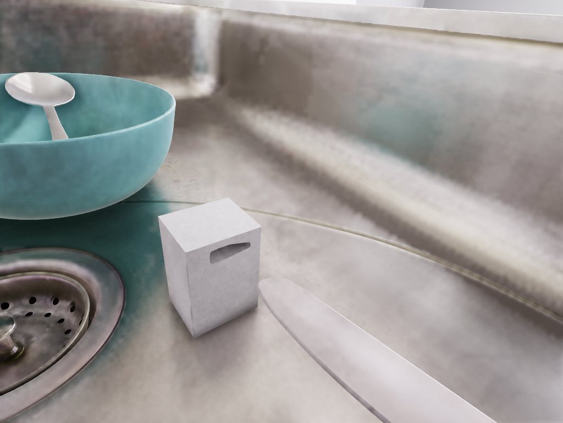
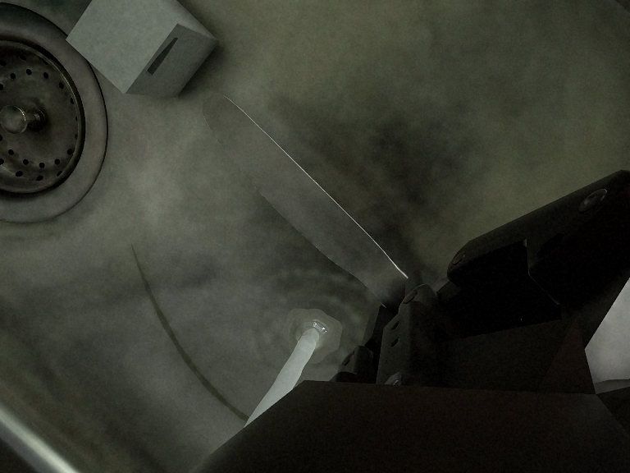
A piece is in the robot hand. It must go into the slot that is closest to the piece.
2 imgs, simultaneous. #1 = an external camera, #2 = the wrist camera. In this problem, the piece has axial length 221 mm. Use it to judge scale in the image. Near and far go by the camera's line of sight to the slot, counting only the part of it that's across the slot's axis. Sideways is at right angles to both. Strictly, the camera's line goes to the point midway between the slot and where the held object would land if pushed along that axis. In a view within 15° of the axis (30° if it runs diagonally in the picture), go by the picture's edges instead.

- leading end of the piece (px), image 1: x=263, y=279
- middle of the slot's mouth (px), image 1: x=230, y=250
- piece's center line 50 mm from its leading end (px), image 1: x=369, y=359
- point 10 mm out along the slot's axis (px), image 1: x=242, y=263
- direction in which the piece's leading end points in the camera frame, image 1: [-0.61, -0.28, 0.75]
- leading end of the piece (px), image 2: x=205, y=99
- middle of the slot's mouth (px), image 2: x=161, y=57
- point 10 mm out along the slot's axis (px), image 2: x=180, y=74
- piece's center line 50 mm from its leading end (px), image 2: x=292, y=186
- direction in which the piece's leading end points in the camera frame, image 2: [-0.70, -0.71, 0.11]
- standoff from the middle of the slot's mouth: 24.4 mm
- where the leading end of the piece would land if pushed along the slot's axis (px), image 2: x=159, y=55
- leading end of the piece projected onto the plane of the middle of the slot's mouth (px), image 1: x=231, y=246
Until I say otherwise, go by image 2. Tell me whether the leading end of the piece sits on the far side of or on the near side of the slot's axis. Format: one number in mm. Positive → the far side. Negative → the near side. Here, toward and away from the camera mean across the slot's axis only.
-2.3
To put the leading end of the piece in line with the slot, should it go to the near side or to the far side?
far side
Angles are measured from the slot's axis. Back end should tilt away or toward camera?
away
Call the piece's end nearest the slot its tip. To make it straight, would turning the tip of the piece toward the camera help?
Yes
